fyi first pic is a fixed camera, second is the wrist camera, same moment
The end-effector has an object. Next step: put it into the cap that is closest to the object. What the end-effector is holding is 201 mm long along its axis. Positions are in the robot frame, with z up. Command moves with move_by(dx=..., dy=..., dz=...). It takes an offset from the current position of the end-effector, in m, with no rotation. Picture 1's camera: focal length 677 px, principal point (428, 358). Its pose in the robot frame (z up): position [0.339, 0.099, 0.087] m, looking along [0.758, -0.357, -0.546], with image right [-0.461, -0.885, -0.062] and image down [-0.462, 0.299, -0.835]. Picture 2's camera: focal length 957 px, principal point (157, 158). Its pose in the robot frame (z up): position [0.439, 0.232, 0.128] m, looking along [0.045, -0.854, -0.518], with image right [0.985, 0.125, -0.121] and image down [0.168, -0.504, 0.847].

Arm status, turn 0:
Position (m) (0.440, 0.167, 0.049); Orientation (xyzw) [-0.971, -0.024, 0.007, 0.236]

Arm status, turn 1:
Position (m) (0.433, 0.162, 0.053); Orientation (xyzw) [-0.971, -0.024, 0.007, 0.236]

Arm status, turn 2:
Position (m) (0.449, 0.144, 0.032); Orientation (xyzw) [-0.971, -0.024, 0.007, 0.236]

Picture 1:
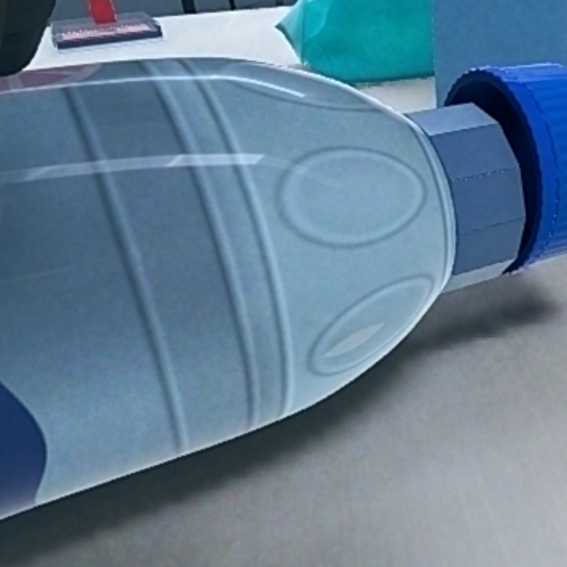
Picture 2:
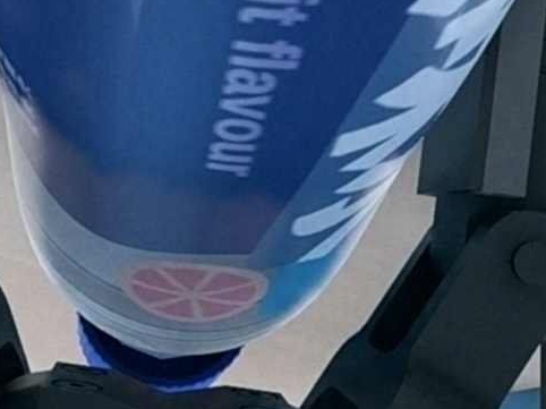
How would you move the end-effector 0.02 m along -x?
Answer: move_by(dx=-0.020, dy=0.000, dz=0.000)
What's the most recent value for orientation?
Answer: [-0.971, -0.024, 0.007, 0.236]
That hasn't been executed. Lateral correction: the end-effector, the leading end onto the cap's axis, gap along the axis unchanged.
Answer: move_by(dx=0.000, dy=0.000, dz=0.003)
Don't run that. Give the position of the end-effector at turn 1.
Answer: (0.433, 0.162, 0.053)
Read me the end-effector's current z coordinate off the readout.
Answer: 0.032
